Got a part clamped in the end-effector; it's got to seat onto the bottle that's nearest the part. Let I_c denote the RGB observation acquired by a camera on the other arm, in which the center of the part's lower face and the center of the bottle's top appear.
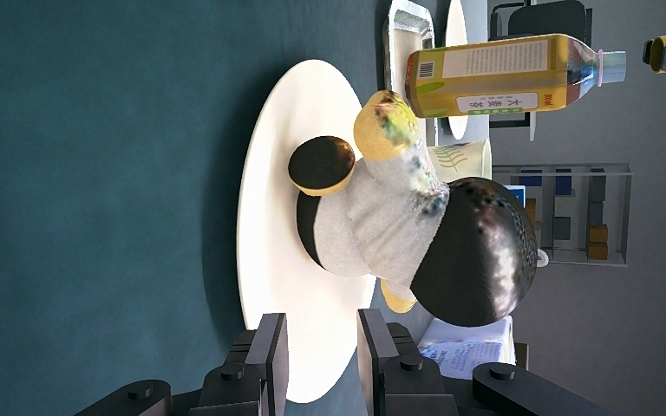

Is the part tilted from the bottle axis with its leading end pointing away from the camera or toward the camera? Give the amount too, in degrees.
Toward, 13 degrees
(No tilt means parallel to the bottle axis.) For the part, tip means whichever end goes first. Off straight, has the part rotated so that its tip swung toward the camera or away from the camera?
Toward the camera
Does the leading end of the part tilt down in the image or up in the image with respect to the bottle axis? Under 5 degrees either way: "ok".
ok
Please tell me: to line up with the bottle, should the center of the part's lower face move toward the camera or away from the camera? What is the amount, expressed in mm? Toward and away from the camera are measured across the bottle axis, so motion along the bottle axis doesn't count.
Hard to tell from this view: probably between 3 mm toward and 28 mm away. I'd look again from closer, or from another side.
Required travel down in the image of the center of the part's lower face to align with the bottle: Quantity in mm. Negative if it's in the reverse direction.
+7
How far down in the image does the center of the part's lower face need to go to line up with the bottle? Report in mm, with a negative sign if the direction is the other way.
+7
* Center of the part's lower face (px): (656, 55)
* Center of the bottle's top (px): (624, 66)
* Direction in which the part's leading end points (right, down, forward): [-0.98, 0.05, 0.19]
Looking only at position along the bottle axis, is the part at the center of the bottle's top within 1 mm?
No
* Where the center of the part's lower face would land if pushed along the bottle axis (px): (625, 57)
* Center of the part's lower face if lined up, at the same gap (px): (655, 63)
